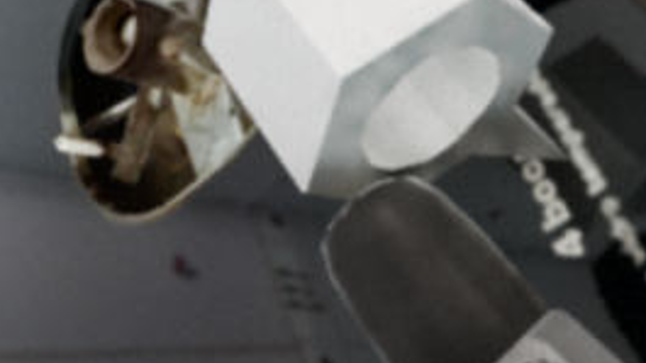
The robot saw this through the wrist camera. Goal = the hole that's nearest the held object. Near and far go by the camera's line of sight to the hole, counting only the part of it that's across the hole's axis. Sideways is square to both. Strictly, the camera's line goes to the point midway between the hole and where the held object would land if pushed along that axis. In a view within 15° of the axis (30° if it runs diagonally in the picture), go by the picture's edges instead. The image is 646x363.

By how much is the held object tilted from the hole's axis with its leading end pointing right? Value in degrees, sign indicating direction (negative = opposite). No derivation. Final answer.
-1
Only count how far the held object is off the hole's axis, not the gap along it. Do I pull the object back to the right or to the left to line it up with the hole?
right
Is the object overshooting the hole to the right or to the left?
left
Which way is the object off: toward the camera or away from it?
Away from the camera, 4.0 mm.
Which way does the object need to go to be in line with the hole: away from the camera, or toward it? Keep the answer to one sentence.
It needs to go toward the camera.
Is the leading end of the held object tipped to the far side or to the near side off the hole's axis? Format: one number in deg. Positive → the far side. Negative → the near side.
-11
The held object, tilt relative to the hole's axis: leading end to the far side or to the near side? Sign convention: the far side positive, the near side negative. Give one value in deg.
-11
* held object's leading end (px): [362, 203]
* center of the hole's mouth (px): [432, 110]
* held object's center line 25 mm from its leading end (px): [451, 318]
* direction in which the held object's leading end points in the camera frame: [-0.59, -0.71, 0.38]
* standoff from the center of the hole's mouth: 3.9 mm
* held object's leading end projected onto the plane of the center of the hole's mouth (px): [351, 188]
